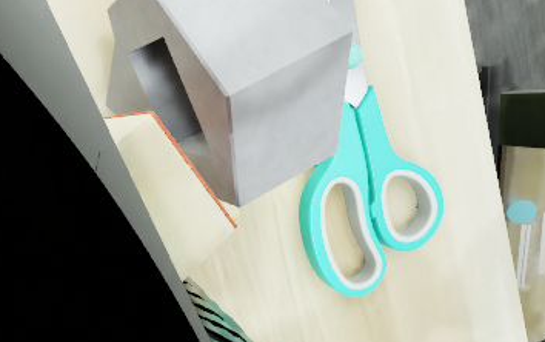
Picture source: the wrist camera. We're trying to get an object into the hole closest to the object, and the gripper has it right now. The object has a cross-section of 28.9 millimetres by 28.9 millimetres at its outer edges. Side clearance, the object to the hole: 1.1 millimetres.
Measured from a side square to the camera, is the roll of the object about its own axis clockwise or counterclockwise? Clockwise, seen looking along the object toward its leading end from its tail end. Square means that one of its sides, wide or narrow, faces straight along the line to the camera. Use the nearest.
clockwise
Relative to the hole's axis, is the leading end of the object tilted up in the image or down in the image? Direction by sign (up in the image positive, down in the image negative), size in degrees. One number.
13.6
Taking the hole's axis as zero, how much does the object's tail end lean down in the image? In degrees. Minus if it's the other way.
13.6
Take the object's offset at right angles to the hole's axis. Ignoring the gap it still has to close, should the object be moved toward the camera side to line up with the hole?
No
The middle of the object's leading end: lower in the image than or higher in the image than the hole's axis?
lower
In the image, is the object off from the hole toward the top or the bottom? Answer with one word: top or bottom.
bottom
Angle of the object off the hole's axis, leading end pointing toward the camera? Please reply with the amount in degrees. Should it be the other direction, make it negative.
-3.3
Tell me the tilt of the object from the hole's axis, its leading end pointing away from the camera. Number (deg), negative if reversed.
3.3
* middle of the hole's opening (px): [166, 101]
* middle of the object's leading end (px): [165, 166]
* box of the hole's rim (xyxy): [127, 36, 214, 158]
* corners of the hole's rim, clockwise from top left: [127, 53], [163, 36], [214, 158], [169, 148]
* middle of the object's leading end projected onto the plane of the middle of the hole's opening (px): [222, 136]
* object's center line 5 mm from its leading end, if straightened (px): [145, 177]
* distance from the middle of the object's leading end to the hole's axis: 26.7 mm
